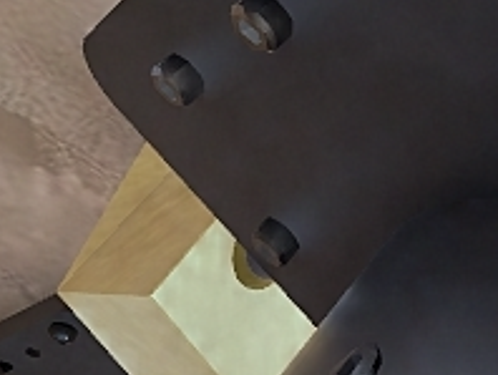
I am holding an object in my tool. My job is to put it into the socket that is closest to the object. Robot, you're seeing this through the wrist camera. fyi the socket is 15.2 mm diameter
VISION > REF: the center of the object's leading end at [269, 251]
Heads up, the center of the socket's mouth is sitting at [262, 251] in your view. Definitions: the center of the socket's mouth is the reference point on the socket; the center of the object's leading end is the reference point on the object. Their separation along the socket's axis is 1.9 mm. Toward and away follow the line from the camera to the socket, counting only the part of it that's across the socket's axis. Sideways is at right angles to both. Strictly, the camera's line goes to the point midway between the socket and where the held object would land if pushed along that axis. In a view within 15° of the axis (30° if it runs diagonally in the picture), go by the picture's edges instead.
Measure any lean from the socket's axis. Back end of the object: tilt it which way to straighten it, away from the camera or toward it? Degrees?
Away from the camera, 11°
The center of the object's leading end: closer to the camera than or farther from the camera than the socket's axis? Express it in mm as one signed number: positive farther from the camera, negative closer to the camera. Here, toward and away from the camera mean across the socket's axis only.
+0.4
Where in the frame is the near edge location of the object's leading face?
[243, 252]
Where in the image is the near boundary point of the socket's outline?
[232, 251]
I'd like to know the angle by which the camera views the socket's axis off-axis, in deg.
36 deg
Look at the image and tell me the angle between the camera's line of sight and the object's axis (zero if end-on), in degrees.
28 deg
